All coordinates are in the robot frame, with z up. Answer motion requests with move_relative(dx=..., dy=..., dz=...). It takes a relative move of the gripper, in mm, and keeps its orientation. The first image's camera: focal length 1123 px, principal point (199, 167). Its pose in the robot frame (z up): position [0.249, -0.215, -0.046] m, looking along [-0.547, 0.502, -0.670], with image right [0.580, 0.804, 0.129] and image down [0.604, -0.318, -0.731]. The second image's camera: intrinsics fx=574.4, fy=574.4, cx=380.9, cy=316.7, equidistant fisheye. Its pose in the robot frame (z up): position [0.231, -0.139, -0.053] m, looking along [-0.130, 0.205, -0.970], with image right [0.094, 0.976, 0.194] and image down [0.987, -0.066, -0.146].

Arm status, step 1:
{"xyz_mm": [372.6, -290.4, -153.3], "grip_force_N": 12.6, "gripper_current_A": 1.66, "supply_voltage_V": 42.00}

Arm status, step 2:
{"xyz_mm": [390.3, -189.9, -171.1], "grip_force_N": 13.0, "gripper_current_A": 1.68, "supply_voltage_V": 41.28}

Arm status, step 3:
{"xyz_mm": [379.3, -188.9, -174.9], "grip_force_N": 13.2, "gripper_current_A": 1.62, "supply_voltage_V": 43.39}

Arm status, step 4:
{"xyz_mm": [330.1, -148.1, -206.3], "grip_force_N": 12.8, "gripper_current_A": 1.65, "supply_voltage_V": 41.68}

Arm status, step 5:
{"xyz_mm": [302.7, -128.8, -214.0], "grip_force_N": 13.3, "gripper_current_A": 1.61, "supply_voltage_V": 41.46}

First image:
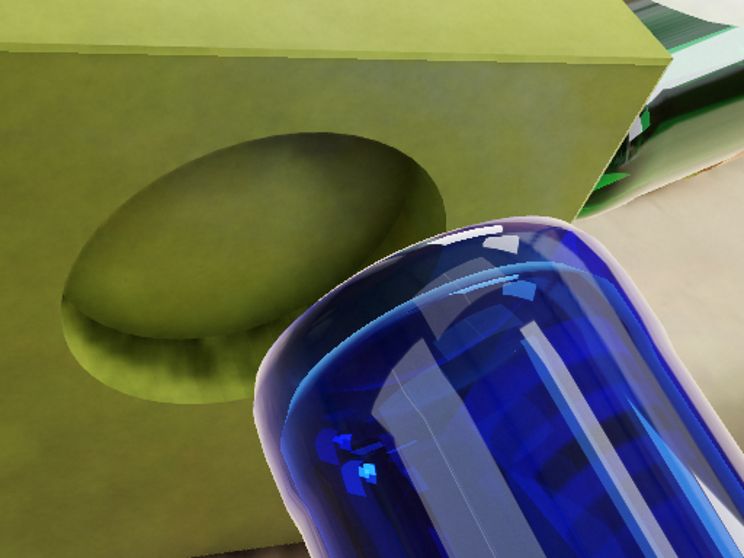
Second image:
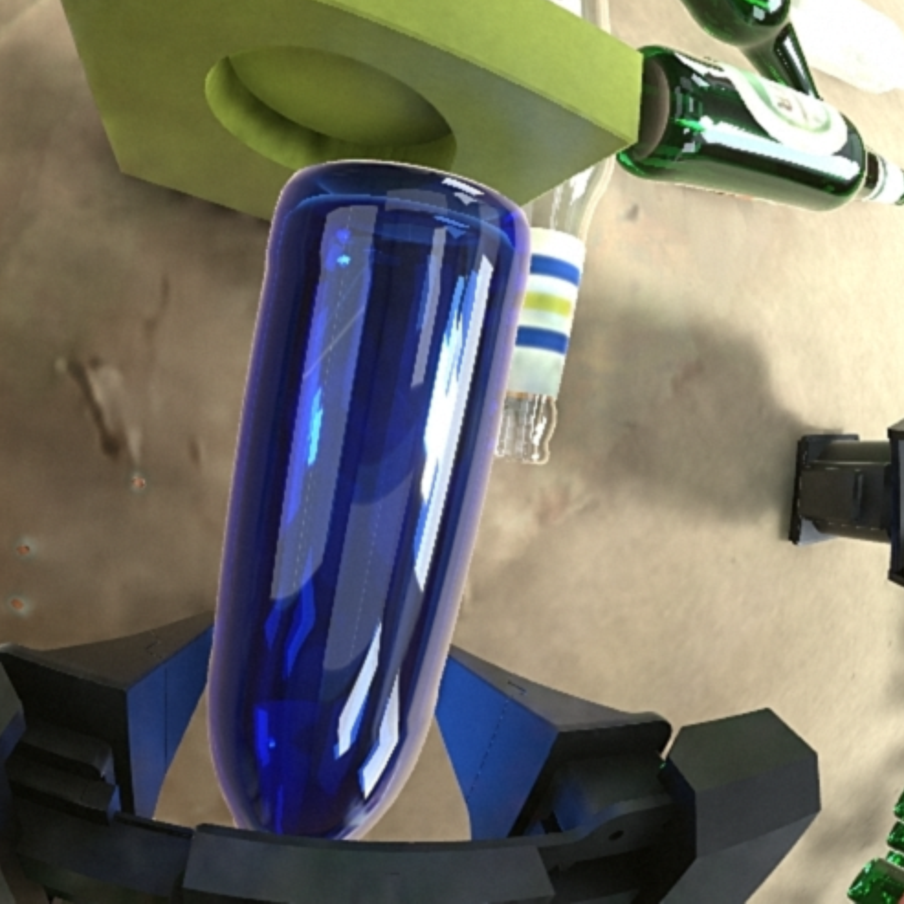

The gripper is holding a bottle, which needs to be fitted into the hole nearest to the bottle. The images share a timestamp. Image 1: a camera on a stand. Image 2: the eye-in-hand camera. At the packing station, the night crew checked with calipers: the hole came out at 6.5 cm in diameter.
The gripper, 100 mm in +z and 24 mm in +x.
move_relative(dx=24.0, dy=0.0, dz=100.0)
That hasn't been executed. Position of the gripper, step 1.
[372.6, -290.4, -153.3]
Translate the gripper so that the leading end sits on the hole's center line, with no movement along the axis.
move_relative(dx=-8.6, dy=-22.7, dz=0.5)
